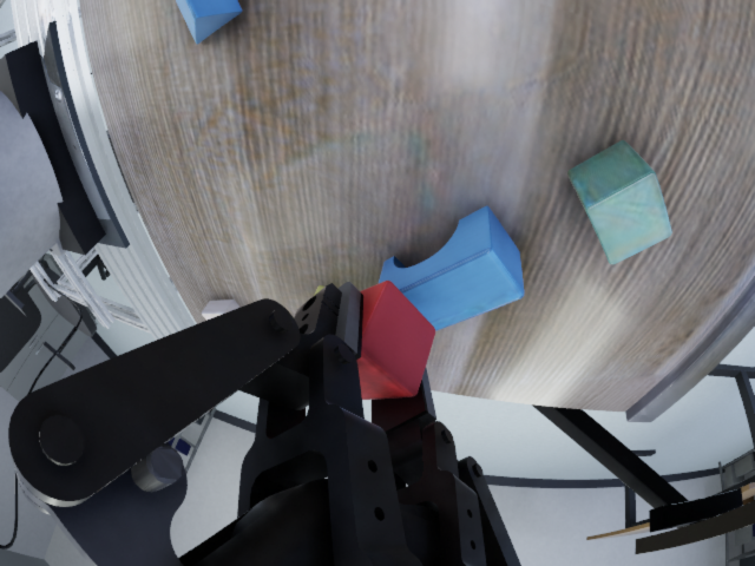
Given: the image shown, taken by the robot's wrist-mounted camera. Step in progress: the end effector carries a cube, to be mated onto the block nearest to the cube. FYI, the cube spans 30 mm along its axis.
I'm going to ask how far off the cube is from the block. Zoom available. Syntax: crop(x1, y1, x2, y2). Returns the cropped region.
crop(200, 90, 620, 510)
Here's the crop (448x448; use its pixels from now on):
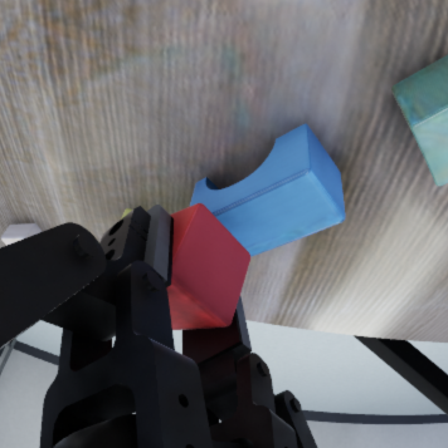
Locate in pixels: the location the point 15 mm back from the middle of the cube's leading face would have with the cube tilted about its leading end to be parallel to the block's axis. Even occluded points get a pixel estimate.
(188,271)
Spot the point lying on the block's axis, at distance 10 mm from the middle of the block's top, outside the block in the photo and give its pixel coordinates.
(258,246)
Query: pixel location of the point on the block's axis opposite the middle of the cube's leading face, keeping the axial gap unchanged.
(257,254)
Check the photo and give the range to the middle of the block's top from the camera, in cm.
14.0 cm
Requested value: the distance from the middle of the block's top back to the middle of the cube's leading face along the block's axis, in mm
14.2 mm
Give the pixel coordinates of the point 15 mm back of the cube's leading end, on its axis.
(183,270)
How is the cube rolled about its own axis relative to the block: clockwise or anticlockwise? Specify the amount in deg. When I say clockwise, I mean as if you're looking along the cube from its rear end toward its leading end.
0°
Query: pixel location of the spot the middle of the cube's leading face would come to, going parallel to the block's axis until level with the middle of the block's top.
(205,210)
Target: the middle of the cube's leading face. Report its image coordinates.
(197,238)
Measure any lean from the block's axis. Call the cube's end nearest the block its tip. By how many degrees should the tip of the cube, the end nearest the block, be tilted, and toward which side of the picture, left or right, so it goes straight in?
7° to the left
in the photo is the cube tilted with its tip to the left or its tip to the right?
right
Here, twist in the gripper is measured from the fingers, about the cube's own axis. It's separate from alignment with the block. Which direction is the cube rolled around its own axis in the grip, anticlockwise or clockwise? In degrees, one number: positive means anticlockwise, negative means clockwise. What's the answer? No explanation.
0
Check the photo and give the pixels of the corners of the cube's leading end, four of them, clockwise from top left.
(145,222), (200,198), (253,254), (195,269)
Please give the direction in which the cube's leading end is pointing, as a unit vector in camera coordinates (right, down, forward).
[0.34, -0.68, 0.65]
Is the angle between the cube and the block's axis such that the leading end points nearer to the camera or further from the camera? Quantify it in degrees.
Nearer, 1°
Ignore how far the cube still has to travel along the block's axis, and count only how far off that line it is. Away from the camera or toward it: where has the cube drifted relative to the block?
Toward it
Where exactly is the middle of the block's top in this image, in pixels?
(261,226)
